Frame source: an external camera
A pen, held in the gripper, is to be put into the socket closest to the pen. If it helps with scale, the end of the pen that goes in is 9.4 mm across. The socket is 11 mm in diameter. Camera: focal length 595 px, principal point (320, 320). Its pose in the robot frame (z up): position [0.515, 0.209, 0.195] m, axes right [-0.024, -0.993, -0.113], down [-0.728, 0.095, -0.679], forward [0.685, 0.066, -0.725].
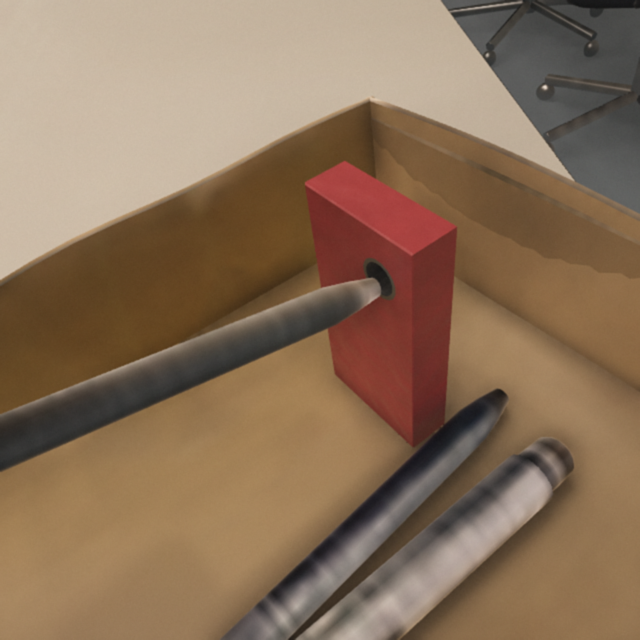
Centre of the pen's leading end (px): (374, 287)
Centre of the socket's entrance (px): (379, 279)
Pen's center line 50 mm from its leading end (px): (219, 351)
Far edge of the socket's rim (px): (371, 284)
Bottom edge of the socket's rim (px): (389, 295)
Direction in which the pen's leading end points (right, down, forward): [0.80, -0.34, 0.50]
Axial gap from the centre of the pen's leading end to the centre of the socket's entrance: 1.7 mm
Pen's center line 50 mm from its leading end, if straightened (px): (226, 382)
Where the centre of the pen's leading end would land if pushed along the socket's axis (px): (378, 284)
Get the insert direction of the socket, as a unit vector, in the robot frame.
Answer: [0.59, -0.81, 0.00]
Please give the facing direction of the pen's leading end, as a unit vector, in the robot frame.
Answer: [0.57, -0.79, -0.22]
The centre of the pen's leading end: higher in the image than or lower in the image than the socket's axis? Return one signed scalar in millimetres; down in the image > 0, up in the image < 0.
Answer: +1.2
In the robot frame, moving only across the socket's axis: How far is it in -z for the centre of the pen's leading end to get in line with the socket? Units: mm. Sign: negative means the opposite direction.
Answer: -2.2
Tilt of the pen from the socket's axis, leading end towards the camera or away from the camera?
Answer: Away
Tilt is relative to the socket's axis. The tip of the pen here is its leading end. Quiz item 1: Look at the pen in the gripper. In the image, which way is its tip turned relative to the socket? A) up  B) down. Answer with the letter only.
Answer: B
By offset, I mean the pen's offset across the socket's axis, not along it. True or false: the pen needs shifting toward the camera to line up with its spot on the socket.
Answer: True
